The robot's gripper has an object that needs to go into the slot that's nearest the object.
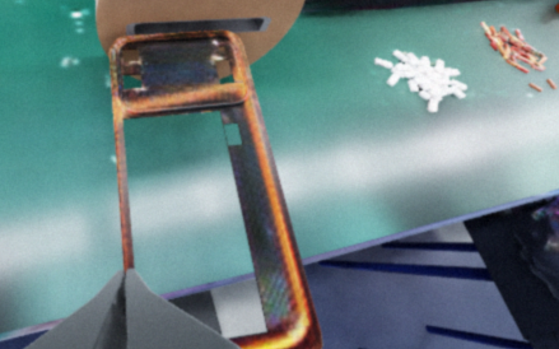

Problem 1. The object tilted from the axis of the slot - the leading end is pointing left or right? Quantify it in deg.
right, 2 deg
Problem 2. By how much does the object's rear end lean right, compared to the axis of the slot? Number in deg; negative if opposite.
-2
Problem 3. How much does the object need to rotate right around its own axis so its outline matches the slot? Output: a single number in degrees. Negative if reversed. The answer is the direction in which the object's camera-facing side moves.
1
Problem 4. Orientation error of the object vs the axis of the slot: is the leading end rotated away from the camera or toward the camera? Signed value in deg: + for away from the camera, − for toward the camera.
-5
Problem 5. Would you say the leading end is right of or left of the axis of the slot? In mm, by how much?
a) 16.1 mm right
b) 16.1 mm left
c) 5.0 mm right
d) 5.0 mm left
b
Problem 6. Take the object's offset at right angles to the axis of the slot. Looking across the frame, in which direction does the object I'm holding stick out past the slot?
To the left.
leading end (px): (174, 36)
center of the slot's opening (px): (199, 27)
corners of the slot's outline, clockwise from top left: (134, 23), (265, 17), (258, 30), (134, 37)
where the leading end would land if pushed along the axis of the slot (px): (173, 31)
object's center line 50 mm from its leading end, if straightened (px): (188, 106)
